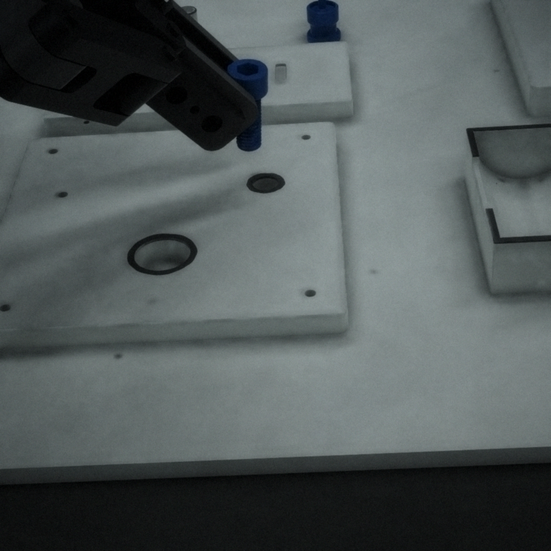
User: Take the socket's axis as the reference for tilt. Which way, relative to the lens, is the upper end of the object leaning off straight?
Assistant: Toward the lens
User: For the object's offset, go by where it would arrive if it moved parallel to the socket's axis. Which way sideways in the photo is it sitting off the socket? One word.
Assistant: left
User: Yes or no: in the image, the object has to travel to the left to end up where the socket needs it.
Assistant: No
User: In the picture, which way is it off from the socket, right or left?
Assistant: left
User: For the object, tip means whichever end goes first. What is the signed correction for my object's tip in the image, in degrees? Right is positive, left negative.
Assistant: 4°
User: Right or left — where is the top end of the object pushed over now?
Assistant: It is pushed over to the right.
